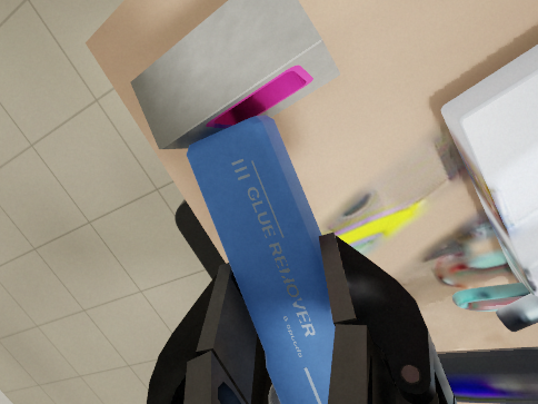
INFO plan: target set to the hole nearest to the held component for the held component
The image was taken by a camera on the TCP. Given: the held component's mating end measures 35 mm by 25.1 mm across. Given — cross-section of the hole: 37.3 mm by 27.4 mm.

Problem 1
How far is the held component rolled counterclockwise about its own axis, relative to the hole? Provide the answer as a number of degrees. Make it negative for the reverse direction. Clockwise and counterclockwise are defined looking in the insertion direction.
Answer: -2

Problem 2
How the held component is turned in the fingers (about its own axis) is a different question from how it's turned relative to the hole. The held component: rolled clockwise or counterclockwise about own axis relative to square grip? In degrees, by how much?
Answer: Counterclockwise, 5°

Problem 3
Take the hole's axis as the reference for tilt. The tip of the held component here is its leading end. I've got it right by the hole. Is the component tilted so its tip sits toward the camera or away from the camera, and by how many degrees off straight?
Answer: Tip toward the camera, 10°

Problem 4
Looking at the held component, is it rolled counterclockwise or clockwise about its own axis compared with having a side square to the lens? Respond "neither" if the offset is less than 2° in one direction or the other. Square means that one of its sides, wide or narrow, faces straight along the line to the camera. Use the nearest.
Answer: Counterclockwise

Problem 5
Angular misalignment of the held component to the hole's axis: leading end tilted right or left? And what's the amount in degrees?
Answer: Right, 5°

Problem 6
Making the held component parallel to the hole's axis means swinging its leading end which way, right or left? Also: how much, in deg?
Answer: Left, 5°

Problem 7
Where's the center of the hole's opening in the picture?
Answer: [261, 102]

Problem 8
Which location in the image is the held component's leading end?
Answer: [228, 129]

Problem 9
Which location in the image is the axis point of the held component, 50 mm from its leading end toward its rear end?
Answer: [274, 242]

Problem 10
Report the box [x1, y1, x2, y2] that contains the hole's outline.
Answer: [210, 68, 308, 126]

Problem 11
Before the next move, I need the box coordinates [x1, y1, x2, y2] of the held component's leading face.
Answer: [183, 113, 270, 147]

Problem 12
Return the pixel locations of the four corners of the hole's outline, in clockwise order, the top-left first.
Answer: [210, 122], [291, 68], [308, 82], [239, 126]

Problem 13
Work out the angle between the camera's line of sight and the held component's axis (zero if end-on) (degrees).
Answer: 85°

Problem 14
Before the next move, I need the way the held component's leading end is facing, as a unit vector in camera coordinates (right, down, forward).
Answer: [-0.38, -0.92, 0.05]

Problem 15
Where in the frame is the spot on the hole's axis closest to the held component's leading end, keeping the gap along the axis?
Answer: [265, 109]

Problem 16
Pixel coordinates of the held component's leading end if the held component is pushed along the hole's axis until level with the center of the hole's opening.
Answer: [225, 122]
